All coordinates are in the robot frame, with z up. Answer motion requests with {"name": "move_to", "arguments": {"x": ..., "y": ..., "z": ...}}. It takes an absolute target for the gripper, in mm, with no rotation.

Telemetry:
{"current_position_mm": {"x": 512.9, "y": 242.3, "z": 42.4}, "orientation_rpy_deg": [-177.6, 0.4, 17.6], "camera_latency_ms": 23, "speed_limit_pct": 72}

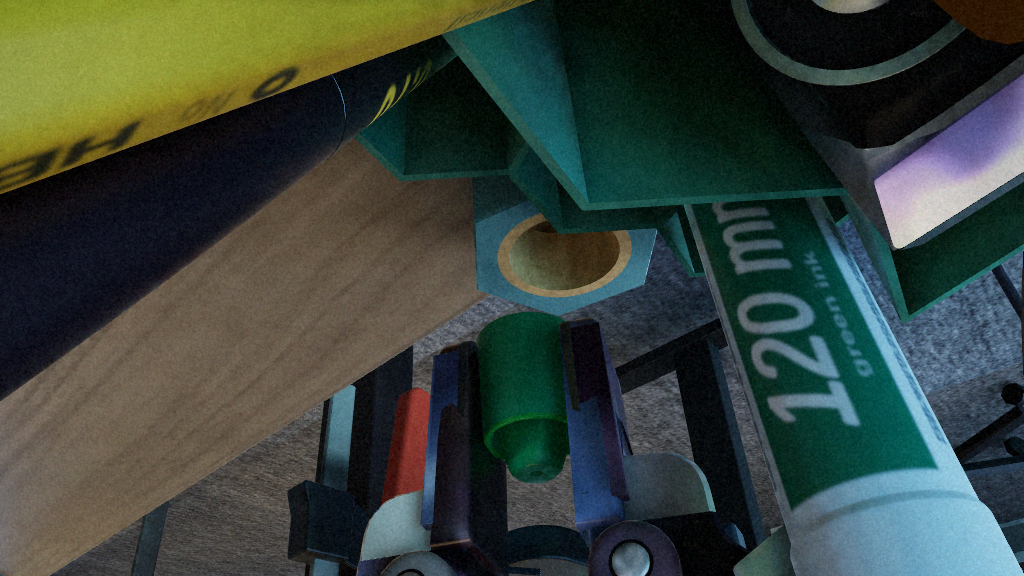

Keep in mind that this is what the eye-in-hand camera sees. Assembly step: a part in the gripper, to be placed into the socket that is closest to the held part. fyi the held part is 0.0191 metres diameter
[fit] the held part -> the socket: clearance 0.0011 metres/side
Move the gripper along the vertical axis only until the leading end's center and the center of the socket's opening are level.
{"name": "move_to", "arguments": {"x": 512.9, "y": 242.3, "z": 28.8}}
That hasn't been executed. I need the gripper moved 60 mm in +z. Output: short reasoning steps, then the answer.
Now at {"x": 512.9, "y": 242.3, "z": 42.4}
Move by {"x": 0.0, "y": 0.0, "z": 60.0}
x: 512.9 + 0.0 = 512.9
y: 242.3 + 0.0 = 242.3
z: 42.4 + 60.0 = 102.4
Final answer: {"name": "move_to", "arguments": {"x": 512.9, "y": 242.3, "z": 102.4}}
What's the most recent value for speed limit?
72%
